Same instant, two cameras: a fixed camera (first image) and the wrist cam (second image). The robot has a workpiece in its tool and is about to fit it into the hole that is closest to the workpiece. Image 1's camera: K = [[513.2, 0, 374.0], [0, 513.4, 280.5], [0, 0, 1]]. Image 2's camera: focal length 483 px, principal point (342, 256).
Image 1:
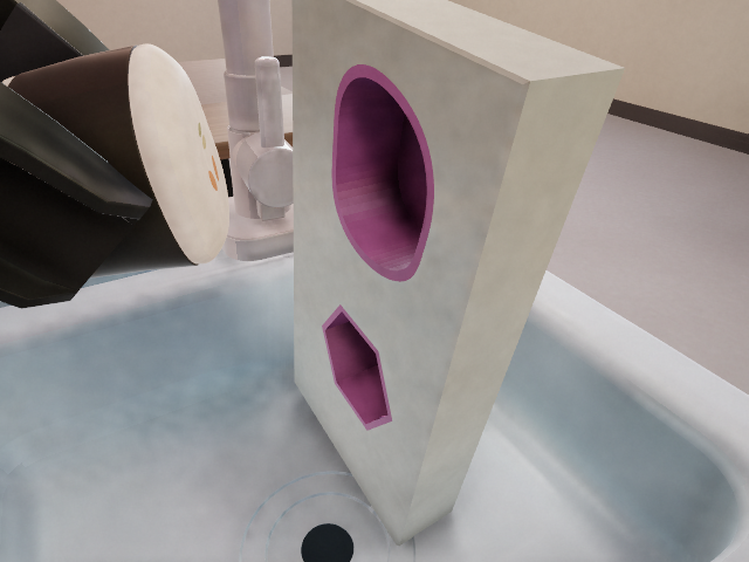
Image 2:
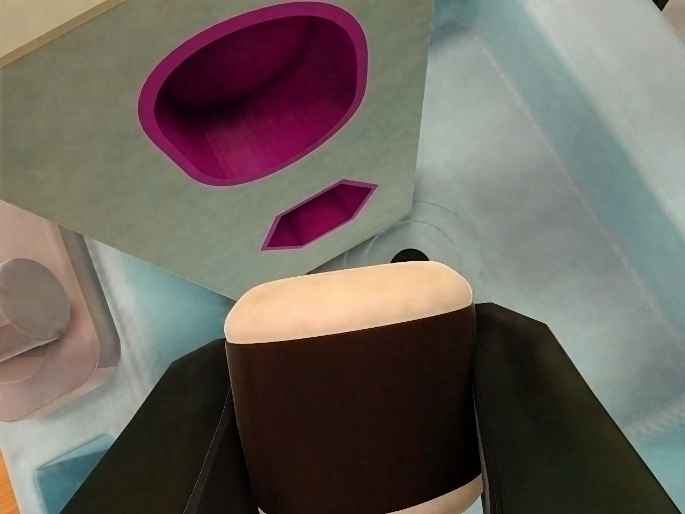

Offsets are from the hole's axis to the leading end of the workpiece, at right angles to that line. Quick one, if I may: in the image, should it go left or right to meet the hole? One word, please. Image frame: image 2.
right

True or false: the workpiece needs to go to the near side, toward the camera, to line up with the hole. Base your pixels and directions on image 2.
False

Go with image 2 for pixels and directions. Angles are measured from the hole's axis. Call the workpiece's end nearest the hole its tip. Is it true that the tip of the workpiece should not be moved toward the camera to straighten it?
Yes

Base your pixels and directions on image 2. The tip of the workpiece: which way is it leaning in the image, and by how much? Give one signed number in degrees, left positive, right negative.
-21°

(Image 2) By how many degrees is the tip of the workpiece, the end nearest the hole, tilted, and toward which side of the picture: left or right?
21° to the right

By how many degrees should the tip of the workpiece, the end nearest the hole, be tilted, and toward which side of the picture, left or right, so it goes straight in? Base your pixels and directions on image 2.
21° to the left
